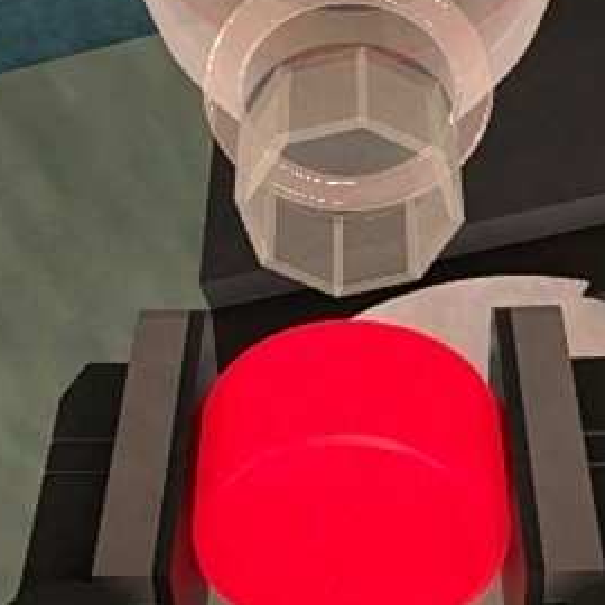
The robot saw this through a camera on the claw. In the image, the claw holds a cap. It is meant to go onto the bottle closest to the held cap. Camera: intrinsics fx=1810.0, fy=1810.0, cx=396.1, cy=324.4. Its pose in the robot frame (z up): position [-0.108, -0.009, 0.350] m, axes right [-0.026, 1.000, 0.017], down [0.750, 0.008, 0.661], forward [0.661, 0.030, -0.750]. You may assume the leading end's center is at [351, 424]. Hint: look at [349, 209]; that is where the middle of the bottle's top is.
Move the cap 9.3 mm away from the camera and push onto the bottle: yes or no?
No. That move goes the wrong way. Move the cap 9.3 mm toward the camera. Then guide it straight on.

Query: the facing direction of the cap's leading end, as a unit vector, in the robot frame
[0.01, -0.01, -1.00]

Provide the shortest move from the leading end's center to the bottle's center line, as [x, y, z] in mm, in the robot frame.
[-9.3, -0.2, 0.0]

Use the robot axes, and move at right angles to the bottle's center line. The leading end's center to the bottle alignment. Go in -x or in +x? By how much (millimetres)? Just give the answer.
-x, 9.3 mm

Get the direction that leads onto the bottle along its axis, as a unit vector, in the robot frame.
[0.00, 0.00, -1.00]
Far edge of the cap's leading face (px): [350, 524]
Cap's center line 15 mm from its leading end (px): [351, 537]
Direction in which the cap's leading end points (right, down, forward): [-0.02, -0.66, 0.75]
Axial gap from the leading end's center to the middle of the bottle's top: 22.4 mm
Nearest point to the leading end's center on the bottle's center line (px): [349, 354]
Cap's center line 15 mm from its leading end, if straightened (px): [350, 538]
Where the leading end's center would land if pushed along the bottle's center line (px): [351, 278]
